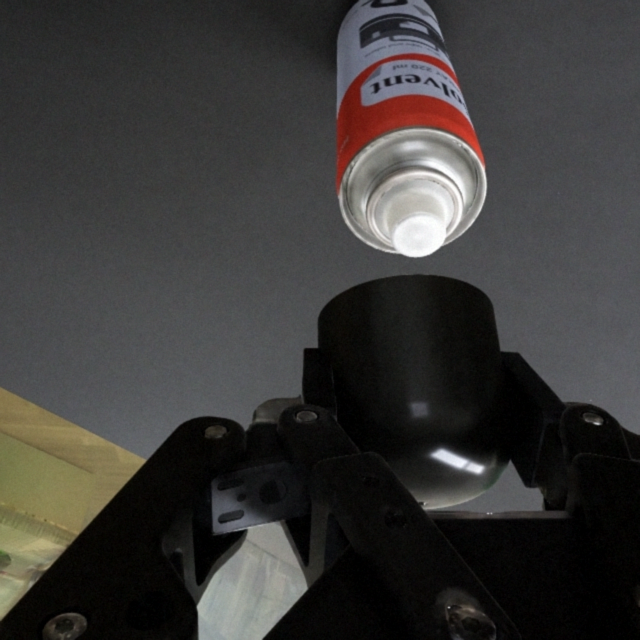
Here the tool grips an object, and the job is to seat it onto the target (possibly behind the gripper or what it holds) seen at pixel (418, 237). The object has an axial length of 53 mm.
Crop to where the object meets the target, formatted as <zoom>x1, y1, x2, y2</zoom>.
<zoom>270, 210, 640, 580</zoom>
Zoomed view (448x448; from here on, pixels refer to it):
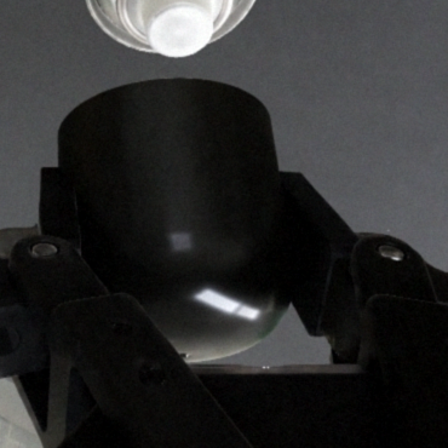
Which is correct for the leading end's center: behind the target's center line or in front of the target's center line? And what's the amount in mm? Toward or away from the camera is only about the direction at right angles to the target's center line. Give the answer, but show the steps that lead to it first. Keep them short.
Leading end at (162, 135), target at (179, 33)
Gap along the axis ≈ 26.2 mm
Pushed straight on, it lands at (154, 67)
Its miss has a component of 30.4 px away from the viewer
Scale that way ≈ 2.91 px/mm
Offset = 30.4 / 2.91 = 10.4 mm
=> behind, 10.4 mm
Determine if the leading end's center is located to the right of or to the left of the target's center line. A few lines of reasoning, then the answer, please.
Leading end at (162, 135), target at (179, 33)
Gap along the axis ≈ 26.2 mm
Pushed straight on, it lands at (154, 67)
Its miss has a component of 29.0 px to the left
Scale that way ≈ 3.78 px/mm
Offset = 29.0 / 3.78 = 7.7 mm
=> left
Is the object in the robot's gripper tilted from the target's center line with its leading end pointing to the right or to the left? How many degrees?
right, 1°
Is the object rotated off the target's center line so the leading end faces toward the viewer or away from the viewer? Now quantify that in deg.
toward, 15°
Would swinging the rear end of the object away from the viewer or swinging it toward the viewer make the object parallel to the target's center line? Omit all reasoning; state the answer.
toward
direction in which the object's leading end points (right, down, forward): [-0.01, -0.87, 0.49]
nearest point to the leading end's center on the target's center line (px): (190, 100)
